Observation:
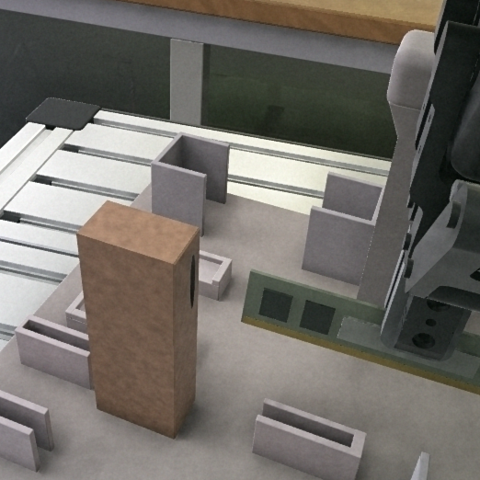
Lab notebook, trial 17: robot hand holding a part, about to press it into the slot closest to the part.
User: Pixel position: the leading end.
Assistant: [245, 295]
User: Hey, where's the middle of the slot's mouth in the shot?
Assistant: [192, 282]
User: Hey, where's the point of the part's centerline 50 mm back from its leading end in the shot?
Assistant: [390, 339]
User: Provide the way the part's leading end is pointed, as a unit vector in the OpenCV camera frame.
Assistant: [-0.96, -0.26, 0.14]
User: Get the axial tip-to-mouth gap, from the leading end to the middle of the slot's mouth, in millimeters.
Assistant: 20 mm
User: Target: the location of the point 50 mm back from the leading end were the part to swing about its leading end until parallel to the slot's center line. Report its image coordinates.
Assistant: [391, 342]
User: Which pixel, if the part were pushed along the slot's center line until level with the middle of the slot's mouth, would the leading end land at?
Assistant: [190, 278]
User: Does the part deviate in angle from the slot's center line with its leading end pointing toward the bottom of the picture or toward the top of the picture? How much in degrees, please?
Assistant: down, 1°
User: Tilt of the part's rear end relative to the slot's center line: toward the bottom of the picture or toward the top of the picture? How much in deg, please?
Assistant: up, 1°
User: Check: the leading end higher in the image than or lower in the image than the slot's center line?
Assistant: higher
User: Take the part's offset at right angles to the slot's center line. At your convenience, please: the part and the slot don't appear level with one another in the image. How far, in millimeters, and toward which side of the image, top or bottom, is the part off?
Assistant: Toward the top, 1 mm
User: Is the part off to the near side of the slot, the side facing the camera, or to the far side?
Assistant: near
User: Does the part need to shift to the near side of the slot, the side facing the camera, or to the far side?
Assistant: far
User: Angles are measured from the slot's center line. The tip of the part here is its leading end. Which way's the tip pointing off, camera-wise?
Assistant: Toward the camera.
